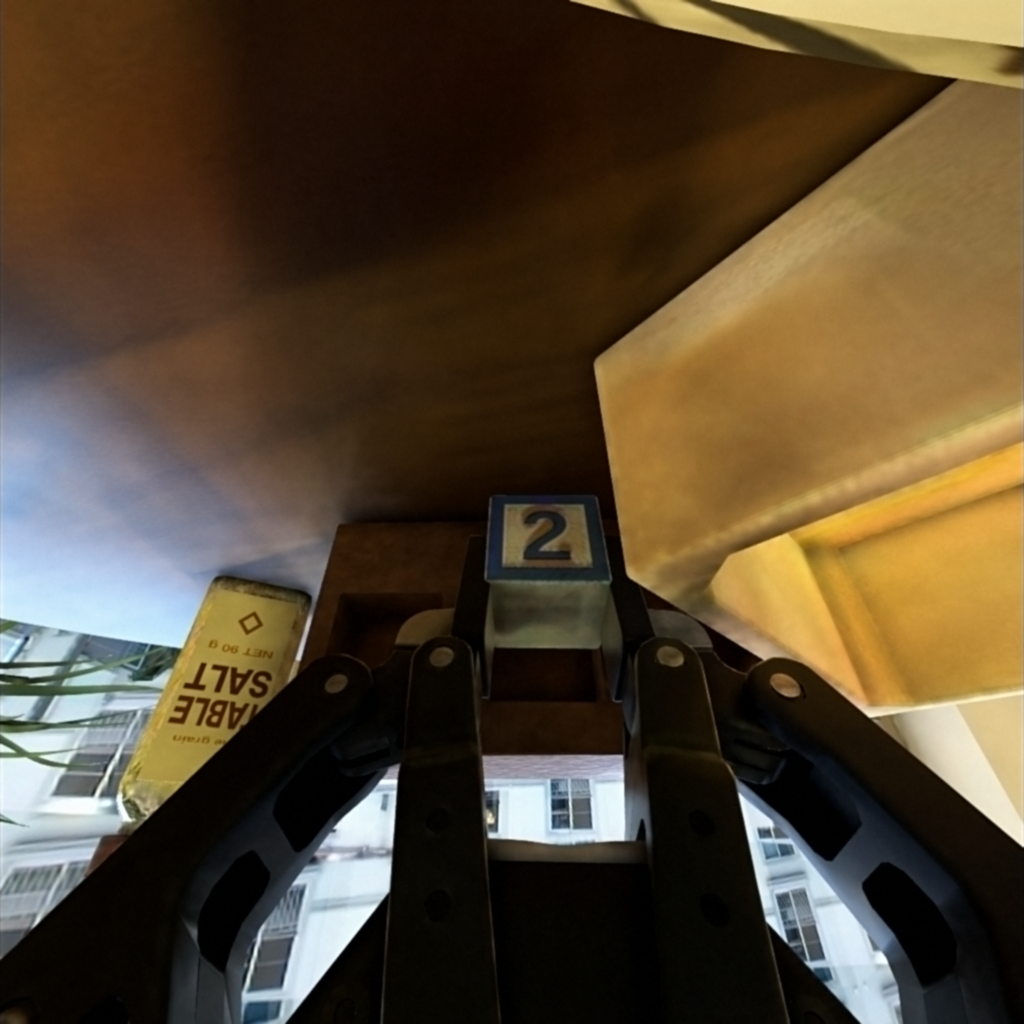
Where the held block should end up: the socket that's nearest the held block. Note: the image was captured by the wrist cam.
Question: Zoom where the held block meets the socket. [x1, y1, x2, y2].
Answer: [400, 530, 670, 800]
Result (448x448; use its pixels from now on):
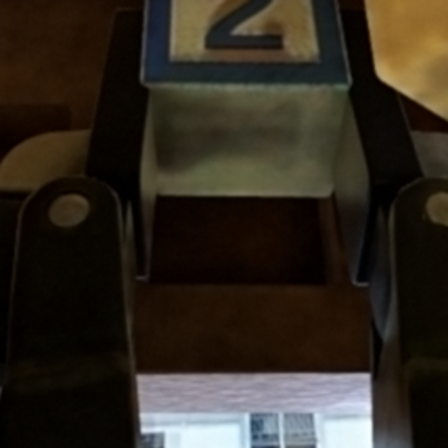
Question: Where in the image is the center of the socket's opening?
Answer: (237, 185)
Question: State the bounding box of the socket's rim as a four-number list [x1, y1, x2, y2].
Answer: [140, 99, 342, 286]
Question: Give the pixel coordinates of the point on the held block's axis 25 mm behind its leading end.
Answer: (243, 27)
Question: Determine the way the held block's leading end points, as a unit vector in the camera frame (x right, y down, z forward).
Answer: [0.02, 0.73, 0.69]
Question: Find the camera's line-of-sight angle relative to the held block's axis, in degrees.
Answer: 36°
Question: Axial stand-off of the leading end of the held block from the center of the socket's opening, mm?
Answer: 10 mm
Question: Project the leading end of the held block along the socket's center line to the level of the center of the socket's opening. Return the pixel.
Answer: (237, 144)
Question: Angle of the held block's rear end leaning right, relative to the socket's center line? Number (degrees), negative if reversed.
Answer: -1
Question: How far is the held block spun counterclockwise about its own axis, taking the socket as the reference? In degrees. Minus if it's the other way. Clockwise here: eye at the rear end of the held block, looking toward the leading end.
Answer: -1
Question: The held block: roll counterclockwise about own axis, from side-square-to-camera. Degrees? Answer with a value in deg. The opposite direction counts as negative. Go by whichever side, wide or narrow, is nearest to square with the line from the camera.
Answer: 4
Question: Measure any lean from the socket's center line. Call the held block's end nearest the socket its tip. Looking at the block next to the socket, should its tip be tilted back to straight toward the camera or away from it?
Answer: Its tip should be tilted back away from the camera.
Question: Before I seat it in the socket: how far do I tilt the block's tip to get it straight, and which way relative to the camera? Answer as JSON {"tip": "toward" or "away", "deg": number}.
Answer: {"tip": "away", "deg": 9}
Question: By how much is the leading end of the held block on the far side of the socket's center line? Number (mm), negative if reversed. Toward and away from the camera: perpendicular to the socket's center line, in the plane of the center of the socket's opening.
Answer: 8
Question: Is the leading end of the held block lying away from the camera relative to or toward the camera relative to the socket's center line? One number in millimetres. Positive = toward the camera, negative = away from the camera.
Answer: -8
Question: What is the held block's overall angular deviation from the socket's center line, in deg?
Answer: 9°
